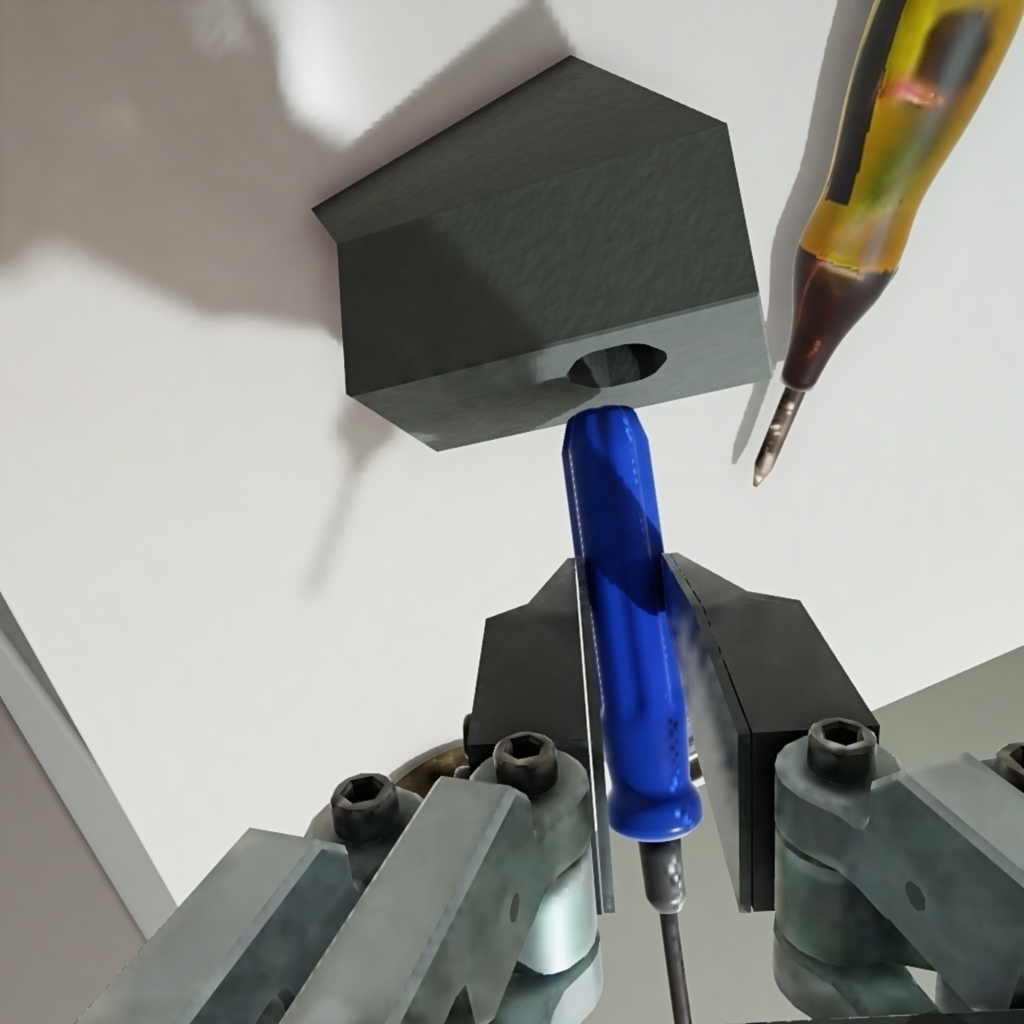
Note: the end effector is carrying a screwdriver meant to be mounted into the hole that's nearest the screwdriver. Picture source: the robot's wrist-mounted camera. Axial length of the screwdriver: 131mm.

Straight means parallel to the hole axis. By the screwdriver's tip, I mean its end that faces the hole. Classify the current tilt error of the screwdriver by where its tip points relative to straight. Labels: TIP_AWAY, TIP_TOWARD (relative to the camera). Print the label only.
TIP_TOWARD

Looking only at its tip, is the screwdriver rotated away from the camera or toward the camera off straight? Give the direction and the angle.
Toward the camera, 11°

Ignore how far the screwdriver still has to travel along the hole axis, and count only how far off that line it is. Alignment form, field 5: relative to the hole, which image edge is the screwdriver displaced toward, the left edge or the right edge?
Left edge

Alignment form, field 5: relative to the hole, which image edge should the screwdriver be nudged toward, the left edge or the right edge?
Right edge

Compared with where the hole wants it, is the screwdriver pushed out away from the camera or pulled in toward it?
Pushed out

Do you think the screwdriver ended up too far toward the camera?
No

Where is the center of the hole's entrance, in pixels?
(616, 366)

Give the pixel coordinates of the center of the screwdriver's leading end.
(600, 409)

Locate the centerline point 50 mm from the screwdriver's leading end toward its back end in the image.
(642, 721)

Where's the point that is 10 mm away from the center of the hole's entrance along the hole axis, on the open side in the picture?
(625, 425)

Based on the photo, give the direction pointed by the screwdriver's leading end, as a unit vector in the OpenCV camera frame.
[-0.13, -0.99, 0.06]

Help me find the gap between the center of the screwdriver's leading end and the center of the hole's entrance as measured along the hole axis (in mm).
5.7 mm

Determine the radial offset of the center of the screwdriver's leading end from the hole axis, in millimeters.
4.4 mm
